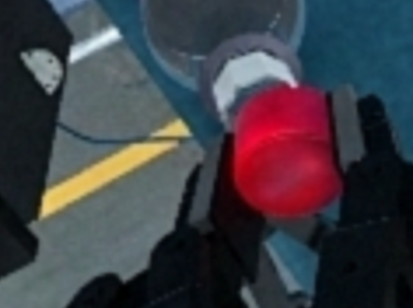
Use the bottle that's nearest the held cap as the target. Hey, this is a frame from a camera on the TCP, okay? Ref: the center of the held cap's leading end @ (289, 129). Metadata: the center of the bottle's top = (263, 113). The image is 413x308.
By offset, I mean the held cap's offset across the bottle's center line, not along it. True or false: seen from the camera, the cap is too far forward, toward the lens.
False
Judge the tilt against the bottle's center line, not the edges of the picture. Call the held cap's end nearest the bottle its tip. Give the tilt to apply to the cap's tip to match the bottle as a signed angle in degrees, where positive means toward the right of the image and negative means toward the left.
-13°
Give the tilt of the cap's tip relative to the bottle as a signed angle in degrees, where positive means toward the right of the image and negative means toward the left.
+13°
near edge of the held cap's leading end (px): (271, 88)
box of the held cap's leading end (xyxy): [235, 85, 343, 169]
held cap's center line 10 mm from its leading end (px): (291, 153)
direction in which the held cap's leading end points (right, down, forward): [-0.07, -0.51, 0.86]
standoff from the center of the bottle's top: 6 mm
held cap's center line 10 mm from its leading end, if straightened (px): (298, 148)
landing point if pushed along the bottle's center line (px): (284, 118)
